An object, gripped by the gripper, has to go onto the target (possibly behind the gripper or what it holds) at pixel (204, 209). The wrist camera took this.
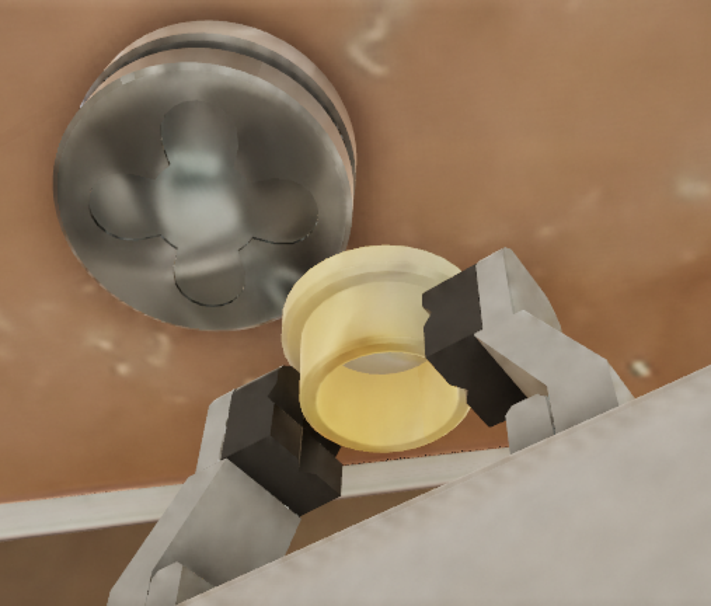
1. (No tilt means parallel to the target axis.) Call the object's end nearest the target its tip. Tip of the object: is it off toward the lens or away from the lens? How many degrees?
Toward the lens, 12°

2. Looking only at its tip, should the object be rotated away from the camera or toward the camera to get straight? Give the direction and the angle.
Away from the camera, 12°

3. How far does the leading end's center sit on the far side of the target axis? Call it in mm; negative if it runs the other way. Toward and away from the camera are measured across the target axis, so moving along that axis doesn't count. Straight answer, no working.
9.7

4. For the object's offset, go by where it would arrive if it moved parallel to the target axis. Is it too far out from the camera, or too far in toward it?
Too far out from the camera, 9.7 mm.

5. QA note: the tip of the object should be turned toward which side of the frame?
Right

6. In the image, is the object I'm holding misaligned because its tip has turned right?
No

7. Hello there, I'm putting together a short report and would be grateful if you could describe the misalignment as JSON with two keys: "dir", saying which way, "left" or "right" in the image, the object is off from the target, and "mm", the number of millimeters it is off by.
{"dir": "right", "mm": 32.4}

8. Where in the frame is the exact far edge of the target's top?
[191, 333]

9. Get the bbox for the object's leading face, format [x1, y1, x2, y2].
[282, 244, 481, 387]

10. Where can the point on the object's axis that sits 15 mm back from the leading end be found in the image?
[387, 388]

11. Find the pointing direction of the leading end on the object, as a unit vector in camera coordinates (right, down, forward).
[-0.10, -0.68, 0.72]

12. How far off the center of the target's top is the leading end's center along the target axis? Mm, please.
11.1 mm

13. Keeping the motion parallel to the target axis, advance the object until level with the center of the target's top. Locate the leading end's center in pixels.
[382, 289]

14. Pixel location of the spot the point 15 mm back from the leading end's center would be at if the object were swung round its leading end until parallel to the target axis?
[383, 371]
